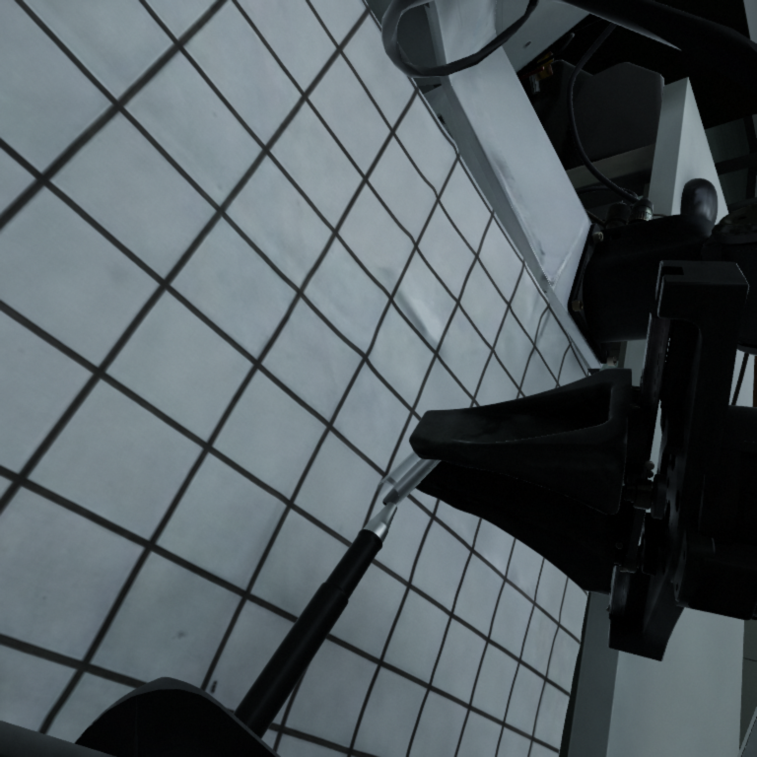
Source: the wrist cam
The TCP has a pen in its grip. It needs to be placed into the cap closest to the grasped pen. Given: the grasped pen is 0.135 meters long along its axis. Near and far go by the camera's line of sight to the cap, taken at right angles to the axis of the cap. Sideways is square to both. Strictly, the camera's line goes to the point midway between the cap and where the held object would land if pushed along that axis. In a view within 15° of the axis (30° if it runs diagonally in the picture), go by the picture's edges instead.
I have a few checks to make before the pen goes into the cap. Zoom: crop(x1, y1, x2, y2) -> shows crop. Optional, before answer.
crop(340, 480, 450, 590)
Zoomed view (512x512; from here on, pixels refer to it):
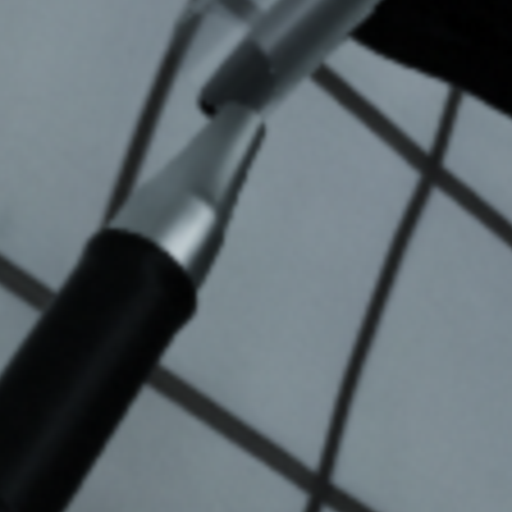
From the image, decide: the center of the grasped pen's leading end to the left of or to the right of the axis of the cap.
right
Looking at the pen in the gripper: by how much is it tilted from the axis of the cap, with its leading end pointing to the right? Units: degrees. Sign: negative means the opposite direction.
-9
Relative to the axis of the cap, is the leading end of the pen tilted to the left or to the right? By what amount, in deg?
9° left
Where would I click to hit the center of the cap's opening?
(224, 66)
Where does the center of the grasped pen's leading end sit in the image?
(245, 118)
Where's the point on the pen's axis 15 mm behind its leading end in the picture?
(144, 270)
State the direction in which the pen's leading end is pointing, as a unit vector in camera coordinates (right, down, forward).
[0.47, -0.52, 0.71]
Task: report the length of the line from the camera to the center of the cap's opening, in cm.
19.2 cm
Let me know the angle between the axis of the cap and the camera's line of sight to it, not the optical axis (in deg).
54
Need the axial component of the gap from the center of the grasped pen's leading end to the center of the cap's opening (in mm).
3.4
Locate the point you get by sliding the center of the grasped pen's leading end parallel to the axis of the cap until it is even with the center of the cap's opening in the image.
(272, 91)
